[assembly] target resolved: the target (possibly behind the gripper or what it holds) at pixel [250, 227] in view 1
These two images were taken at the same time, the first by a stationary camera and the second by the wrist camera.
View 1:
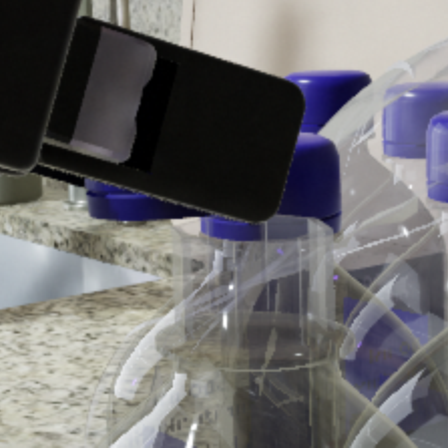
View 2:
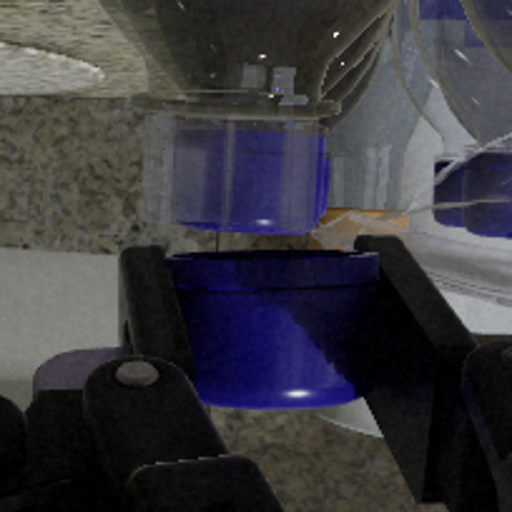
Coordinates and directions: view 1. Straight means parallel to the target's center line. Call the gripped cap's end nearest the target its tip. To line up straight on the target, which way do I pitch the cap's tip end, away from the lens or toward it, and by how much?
Away from the lens, 3°
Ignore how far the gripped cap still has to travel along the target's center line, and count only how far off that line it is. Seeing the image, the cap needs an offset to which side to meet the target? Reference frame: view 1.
The right
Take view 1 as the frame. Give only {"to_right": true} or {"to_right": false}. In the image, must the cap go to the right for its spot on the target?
{"to_right": true}
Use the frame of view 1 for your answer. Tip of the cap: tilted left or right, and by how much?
Right by 3°
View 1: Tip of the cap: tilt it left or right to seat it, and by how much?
Left by 3°
